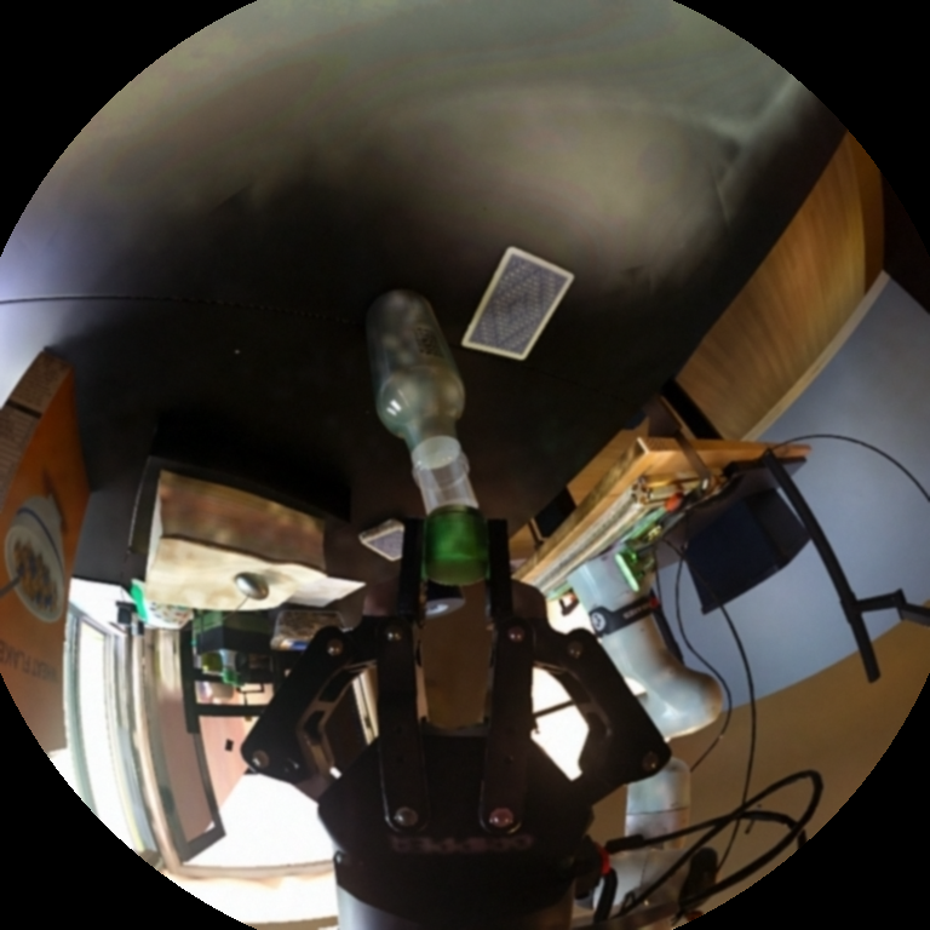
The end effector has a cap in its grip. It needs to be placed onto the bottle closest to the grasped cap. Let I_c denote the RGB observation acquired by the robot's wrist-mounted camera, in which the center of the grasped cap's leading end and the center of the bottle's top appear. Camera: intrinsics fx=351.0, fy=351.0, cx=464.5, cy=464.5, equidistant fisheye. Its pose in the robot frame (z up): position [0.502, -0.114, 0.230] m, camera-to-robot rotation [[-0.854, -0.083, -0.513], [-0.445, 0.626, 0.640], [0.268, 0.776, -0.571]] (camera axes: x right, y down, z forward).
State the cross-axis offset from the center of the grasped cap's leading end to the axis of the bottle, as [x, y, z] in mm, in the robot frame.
[1.4, -1.8, 0.0]
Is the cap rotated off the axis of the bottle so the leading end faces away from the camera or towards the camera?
Away
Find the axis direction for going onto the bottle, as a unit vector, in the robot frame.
[0.00, 0.00, -1.00]
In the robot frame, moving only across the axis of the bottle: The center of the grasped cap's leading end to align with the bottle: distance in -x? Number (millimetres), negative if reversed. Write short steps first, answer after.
Move right ≈ -0.1 mm, along [-0.83, -0.56, 0.00]
Move away from the camera ≈ -2.2 mm, along [-0.56, 0.83, 0.00]
x: -0.1 × -0.83 + -2.2 × -0.56 = 1.3 mm
So: -1.3
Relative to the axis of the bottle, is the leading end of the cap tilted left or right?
Right
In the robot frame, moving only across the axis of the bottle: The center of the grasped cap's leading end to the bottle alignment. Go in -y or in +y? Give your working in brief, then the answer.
Move right ≈ -0.1 mm, along [-0.83, -0.56, 0.00]
Move away from the camera ≈ -2.2 mm, along [-0.56, 0.83, 0.00]
y: -0.1 × -0.56 + -2.2 × 0.83 = -1.8 mm
So: -y
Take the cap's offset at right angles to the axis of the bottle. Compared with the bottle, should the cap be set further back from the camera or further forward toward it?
Further forward
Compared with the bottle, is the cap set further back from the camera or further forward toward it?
Further back
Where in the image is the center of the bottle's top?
[453, 512]
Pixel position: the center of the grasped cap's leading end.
[456, 522]
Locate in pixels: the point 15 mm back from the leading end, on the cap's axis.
[456, 554]
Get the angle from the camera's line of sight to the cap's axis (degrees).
55
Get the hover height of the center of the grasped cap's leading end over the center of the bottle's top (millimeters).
3.8
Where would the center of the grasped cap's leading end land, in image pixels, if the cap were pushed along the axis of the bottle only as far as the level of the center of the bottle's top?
[454, 514]
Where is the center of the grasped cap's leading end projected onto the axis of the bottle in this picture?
[455, 520]
